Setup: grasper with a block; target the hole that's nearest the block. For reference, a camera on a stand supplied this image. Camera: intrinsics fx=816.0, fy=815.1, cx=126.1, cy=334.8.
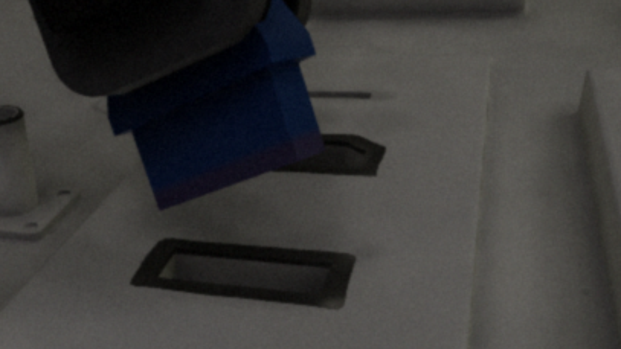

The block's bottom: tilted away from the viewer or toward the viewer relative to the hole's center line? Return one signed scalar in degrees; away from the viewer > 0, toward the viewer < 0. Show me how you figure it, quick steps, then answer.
If it were straight, the block would be seen about 67° from end-on
It's seen about 90° from end-on
Its top leans 90 - 67 = 23° away from the viewer, so its bottom points toward the viewer
Answer: -23

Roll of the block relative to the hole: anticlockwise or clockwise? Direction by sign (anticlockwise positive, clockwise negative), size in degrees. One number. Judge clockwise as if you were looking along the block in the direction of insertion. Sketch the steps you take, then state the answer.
Across its bottom, its midline runs from (175, 205) to (313, 155)
Matched to the hole, that would run from (166, 208) to (319, 153)
So it's rolled about 13° clockwise
Answer: -13

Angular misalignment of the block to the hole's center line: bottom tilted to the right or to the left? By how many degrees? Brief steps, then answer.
Bottom at (239, 182)
10 mm back along its center line: (209, 93)
If it were straight, that would be at (237, 91)
The difference has a component of 28.4 px to the left
At about 9.6 px/mm, that's 28.4 / 9.6 = 3.0 mm
Its top leans asin(3.0 / 10) = 17° that way, so its bottom points to the right
Answer: 17° right

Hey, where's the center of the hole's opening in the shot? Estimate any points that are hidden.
(242, 269)

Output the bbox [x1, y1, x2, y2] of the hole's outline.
[158, 249, 329, 293]

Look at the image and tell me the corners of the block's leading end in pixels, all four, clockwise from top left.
(159, 211), (190, 199), (326, 150), (298, 161)

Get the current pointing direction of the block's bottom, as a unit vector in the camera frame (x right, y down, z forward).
[0.34, 0.93, 0.13]

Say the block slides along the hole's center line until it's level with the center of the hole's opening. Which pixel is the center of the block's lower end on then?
(241, 269)

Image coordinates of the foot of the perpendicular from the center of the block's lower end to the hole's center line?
(240, 182)

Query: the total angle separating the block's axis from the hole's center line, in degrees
28
